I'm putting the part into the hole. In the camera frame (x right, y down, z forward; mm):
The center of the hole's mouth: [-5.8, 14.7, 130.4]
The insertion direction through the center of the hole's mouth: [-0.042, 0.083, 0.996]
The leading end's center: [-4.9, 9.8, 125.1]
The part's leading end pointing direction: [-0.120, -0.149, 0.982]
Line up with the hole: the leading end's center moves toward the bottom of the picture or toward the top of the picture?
down
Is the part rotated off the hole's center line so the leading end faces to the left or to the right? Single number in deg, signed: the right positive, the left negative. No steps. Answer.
-5
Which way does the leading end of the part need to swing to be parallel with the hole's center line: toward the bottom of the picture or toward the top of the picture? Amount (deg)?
13° down
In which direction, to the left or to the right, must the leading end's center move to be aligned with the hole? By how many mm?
1 mm left
